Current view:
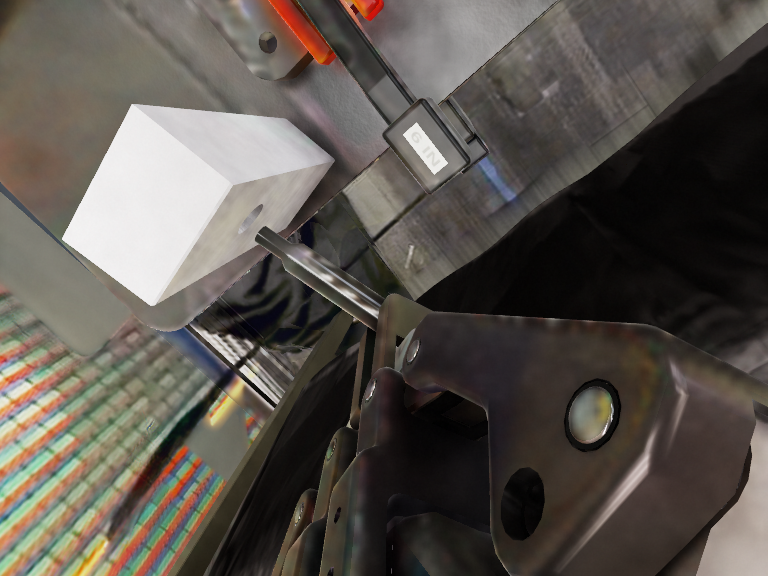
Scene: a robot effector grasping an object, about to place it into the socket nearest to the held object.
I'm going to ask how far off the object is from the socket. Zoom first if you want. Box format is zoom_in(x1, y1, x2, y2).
zoom_in(200, 170, 330, 300)
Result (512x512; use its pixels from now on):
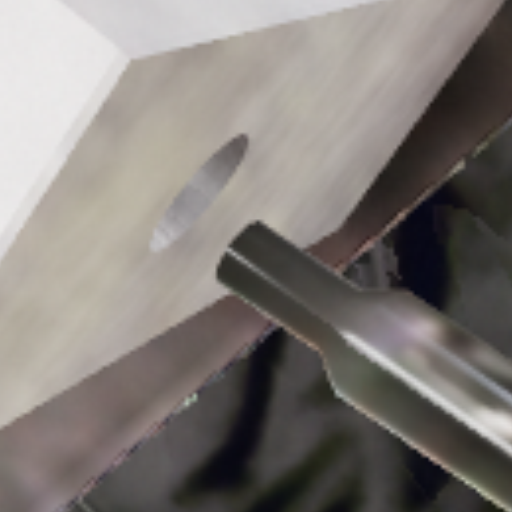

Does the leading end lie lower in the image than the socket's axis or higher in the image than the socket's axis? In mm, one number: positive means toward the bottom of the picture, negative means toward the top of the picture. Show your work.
Leading end at (240, 252), socket at (200, 192)
Gap along the axis ≈ 4.5 mm
Pushed straight in, it lands at (194, 216)
Its miss has a component of 22.4 px toward the bottom of the picture
Scale that way ≈ 12.73 px/mm
Offset = 22.4 / 12.73 = 1.8 mm
Answer: 1.8

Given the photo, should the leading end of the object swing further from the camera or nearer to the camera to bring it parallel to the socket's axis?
nearer

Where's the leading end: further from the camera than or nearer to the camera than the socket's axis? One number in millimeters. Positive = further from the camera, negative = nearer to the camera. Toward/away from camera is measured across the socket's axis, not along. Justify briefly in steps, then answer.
Leading end at (240, 252), socket at (200, 192)
Gap along the axis ≈ 4.5 mm
Pushed straight in, it lands at (194, 216)
Its miss has a component of 10.1 px further from the camera
Scale that way ≈ 2.69 px/mm
Offset = 10.1 / 2.69 = 3.8 mm
Answer: 3.8

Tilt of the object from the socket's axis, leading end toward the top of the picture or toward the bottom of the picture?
down

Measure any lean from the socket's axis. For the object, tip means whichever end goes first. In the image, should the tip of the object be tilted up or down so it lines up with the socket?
up
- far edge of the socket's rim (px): (212, 202)
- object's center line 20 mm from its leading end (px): (444, 391)
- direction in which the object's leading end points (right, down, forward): [-0.83, -0.56, 0.06]
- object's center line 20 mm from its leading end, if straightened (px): (437, 408)
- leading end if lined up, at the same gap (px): (247, 229)
